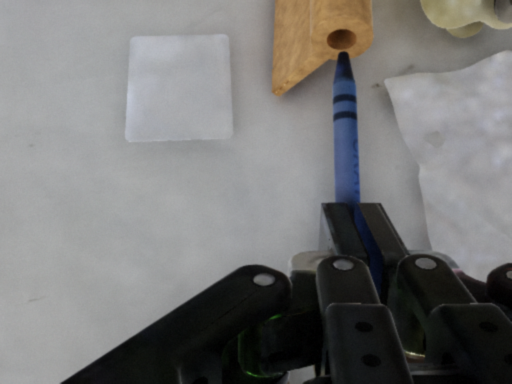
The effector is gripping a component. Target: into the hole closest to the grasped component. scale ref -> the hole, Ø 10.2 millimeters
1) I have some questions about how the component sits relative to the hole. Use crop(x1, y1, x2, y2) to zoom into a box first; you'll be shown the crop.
crop(280, 10, 410, 140)
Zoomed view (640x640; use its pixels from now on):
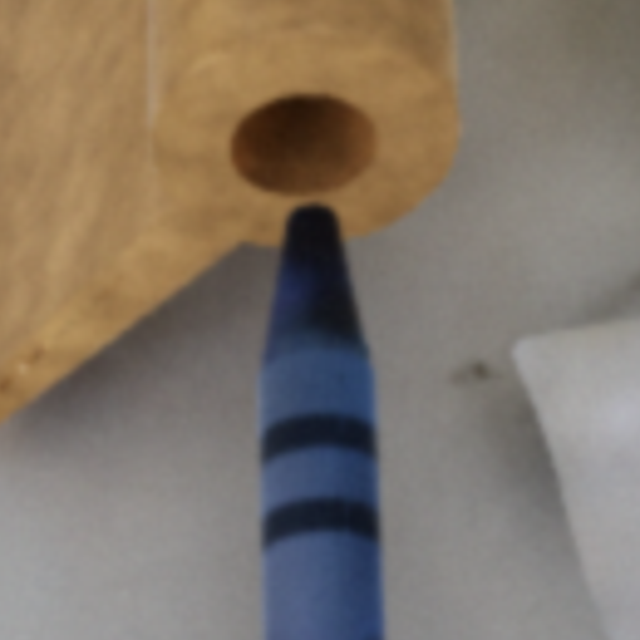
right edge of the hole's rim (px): (378, 141)
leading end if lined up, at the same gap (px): (305, 216)
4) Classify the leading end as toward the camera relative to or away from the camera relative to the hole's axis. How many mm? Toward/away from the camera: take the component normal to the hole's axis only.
0 mm
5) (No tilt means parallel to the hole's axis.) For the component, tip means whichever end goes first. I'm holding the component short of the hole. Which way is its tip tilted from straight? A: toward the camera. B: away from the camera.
A
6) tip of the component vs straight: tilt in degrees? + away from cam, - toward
-10.5°
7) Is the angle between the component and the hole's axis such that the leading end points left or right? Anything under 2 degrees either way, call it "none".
none
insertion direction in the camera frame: [0.05, -0.89, 0.46]
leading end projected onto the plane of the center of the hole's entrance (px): (309, 143)
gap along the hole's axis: 6 mm
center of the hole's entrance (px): (303, 146)
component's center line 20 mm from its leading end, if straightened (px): (318, 451)
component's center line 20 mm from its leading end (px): (319, 479)
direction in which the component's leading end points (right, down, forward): [0.02, -0.96, 0.29]
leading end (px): (311, 213)
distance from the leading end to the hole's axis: 1 mm
